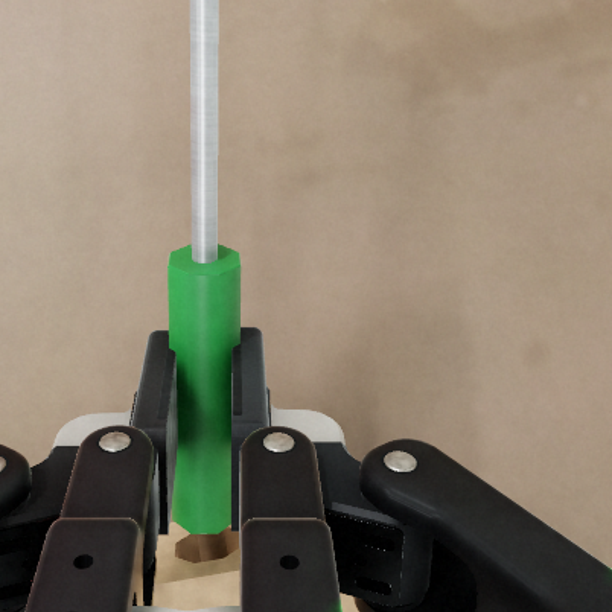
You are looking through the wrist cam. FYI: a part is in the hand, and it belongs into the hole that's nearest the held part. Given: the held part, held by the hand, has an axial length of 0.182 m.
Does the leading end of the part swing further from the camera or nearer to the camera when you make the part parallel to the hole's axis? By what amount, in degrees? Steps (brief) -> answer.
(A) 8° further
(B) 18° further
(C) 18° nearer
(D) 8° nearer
If it were straight, the part would be seen about 67° from end-on
It's seen about 49° from end-on
Its tail end leans 67 - 49 = 18° nearer to the camera, so its leading end points further from the camera
=> C
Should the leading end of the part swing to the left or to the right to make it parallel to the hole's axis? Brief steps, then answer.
Leading end at (205, 511)
50 mm back along its center line: (204, 304)
If it were straight, that would be at (168, 283)
The difference has a component of 31.3 px to the right
At about 4.88 px/mm, that's 31.3 / 4.88 = 6.4 mm
Its tail end leans asin(6.4 / 50) = 7° that way, so its leading end points to the left
=> Right
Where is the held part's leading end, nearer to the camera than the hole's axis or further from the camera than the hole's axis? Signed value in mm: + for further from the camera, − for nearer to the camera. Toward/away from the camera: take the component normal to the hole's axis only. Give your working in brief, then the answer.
Leading end at (205, 511), hole at (209, 543)
Gap along the axis ≈ 9.0 mm
Pushed straight in, it lands at (211, 552)
Its miss has a component of 8.6 px nearer to the camera
Scale that way ≈ 2.15 px/mm
Offset = 8.6 / 2.15 = 4.0 mm
=> -4.0
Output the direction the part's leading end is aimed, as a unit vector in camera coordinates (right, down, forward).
[-0.01, 0.95, 0.32]
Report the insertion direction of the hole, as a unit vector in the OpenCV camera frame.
[0.16, 0.99, 0.03]
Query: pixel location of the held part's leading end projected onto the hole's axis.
(202, 504)
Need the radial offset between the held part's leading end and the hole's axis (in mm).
4.0
